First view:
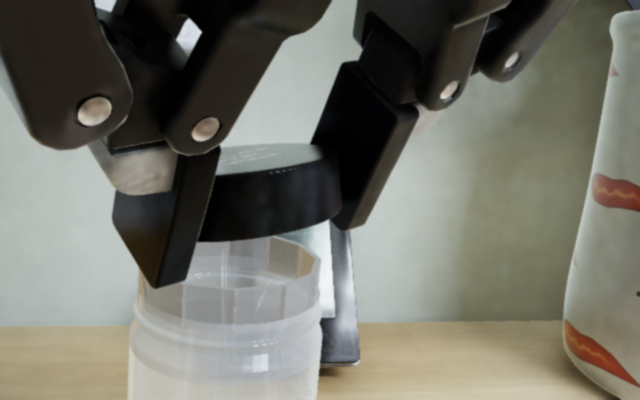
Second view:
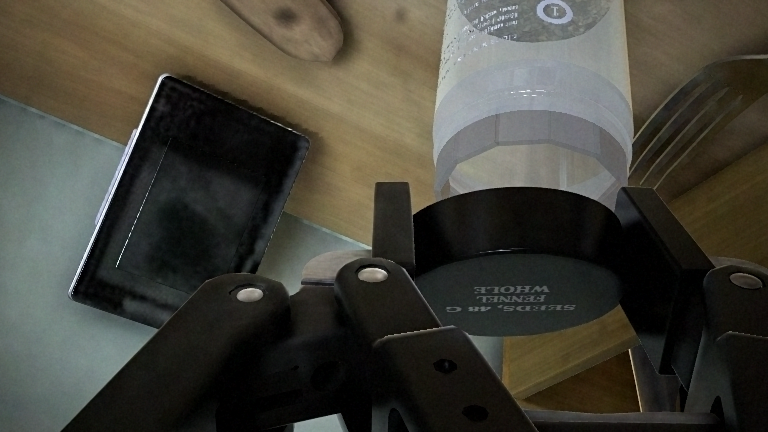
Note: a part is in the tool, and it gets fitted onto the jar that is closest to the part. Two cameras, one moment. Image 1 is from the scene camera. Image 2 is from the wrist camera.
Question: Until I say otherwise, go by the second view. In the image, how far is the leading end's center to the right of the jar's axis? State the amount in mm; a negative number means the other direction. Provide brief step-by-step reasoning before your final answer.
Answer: Leading end at (506, 241), jar at (529, 202)
Gap along the axis ≈ 8.8 mm
Pushed straight on, it lands at (508, 208)
Its miss has a component of 21.4 px to the left
Scale that way ≈ 4.67 px/mm
Offset = 21.4 / 4.67 = 4.6 mm
Answer: -4.6
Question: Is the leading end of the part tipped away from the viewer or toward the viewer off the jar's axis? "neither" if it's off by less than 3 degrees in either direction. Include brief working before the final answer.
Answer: Leading end at (506, 241)
10 mm back along its center line: (509, 284)
If it were straight, that would be at (505, 281)
The difference has a component of 3.7 px away from the viewer
At about 2.52 px/mm, that's 3.7 / 2.52 = 1.5 mm
Its tail end leans asin(1.5 / 10) = 9° that way, so its leading end points toward the viewer
Answer: Toward
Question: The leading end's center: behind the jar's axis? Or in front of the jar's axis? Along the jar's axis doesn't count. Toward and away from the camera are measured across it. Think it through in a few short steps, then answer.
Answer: The second view: leading end at (506, 241), jar at (529, 202)
The first view: leading end at (242, 214), jar at (232, 256)
Let g be the gap along the axis, d the offset away from the second view's camera, and s the offset to the right in the second view
s ≈ -4.6 mm
In the second view it looks 8.4 mm out along the axis: 0.8 g + 0.6 d + 0.01 s = 8.4
In the first view it looks 1.7 mm across the axis (right is positive): -0.68 d - 0.74 s = 1.7
Solving: g = 8.7 mm, d = 2.5 mm
Answer: Behind
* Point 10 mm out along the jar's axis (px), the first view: (234, 214)
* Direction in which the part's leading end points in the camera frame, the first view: [0.08, 0.97, 0.21]
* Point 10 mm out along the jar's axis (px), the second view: (529, 240)
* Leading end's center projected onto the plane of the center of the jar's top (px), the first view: (240, 249)
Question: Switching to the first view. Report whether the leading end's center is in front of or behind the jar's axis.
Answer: Behind
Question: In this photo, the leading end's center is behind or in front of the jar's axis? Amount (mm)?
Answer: Behind, 4.9 mm
